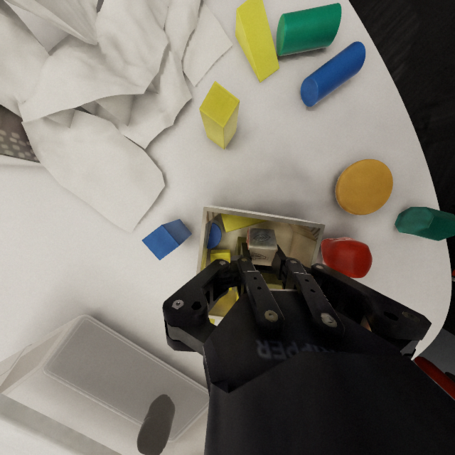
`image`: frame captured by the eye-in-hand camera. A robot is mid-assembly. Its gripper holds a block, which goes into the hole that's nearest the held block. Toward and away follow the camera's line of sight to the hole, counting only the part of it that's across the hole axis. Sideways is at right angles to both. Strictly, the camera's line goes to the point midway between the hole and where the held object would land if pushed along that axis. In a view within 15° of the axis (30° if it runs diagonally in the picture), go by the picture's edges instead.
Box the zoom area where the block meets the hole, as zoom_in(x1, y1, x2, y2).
zoom_in(210, 200, 310, 300)
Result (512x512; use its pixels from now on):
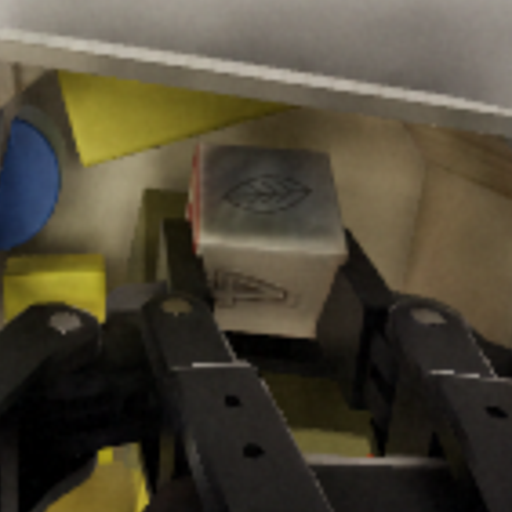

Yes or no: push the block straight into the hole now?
No. Swing the block's rear end 5 degrees right, pivoting on its leading end. Turn it 2 degrees counterclockwise, as seen from its rear end. Then push it straight in.

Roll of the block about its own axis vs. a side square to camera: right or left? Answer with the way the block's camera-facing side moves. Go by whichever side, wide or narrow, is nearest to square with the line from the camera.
Right

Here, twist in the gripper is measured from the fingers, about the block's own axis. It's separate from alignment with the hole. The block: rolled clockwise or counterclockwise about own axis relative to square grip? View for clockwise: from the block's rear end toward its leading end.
Clockwise
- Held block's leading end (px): x=245, y=280
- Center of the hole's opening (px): x=241, y=294
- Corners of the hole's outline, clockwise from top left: x=173, y=233, x=298, y=248, x=319, y=363, x=176, y=347
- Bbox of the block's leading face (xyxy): [182, 228, 316, 340]
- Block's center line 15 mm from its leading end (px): x=255, y=238
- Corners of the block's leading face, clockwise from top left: x=183, y=228, x=301, y=237, x=316, y=340, x=182, y=328
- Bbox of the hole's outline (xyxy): [173, 233, 319, 363]
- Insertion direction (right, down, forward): [-0.10, 0.73, 0.68]
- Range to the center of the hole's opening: 18.5 cm
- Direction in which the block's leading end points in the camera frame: [-0.01, 0.75, 0.67]
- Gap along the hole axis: 4.7 mm
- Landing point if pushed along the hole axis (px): x=240, y=292
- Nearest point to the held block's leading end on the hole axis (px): x=246, y=282
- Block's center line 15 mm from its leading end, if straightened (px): x=261, y=240
